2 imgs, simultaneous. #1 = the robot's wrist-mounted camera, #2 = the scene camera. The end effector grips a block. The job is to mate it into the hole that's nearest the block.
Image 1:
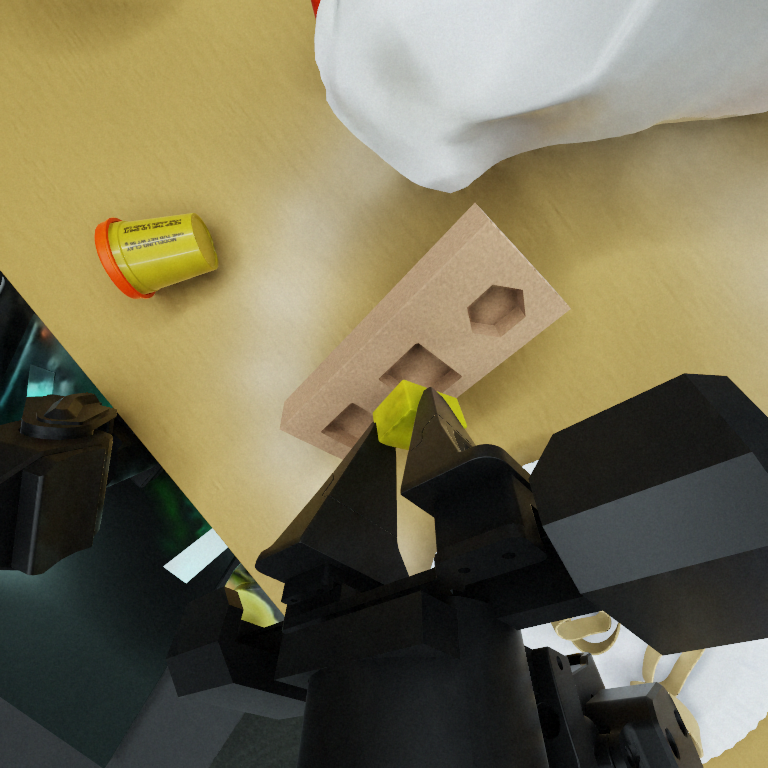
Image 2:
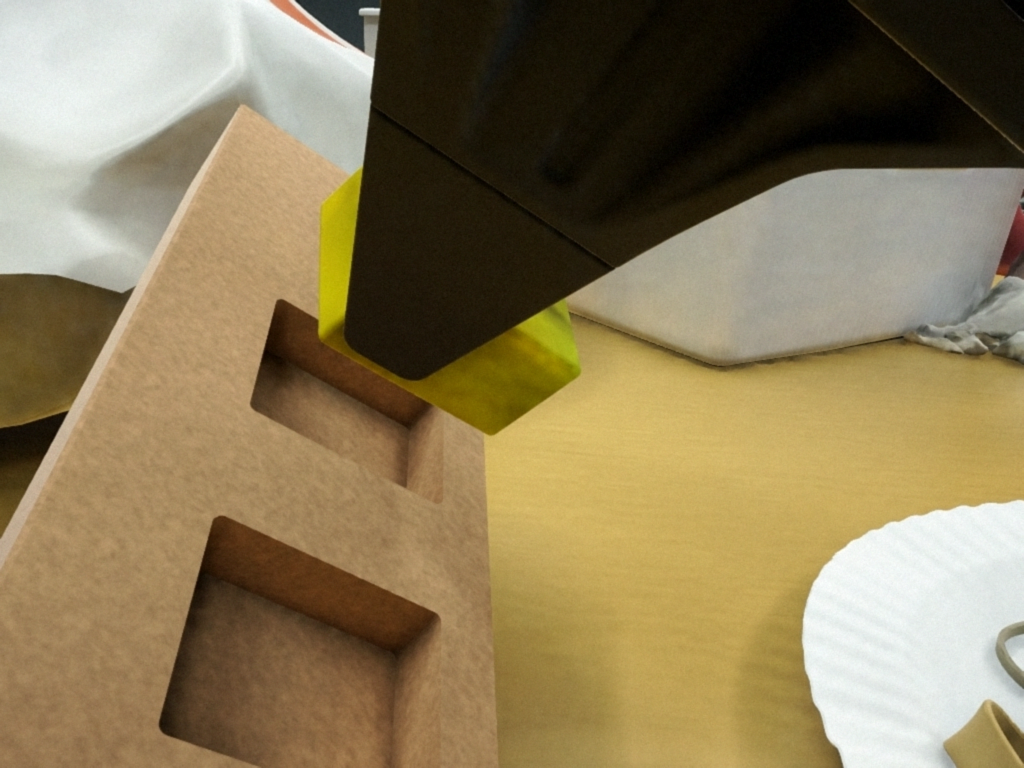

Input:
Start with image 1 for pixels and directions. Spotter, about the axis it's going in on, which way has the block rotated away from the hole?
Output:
Counterclockwise
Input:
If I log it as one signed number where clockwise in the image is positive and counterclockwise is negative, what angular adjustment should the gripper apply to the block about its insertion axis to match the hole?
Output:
10°
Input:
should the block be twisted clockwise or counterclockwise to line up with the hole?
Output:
clockwise
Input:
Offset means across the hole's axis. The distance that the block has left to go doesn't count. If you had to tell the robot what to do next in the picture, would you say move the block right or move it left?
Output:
I'd say move it right.
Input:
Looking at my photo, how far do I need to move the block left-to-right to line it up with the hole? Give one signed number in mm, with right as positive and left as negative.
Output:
+5.7 mm
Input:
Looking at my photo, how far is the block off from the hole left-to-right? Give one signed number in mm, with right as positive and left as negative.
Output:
-5.7 mm
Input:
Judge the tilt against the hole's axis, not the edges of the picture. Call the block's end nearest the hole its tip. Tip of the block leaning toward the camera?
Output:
Yes
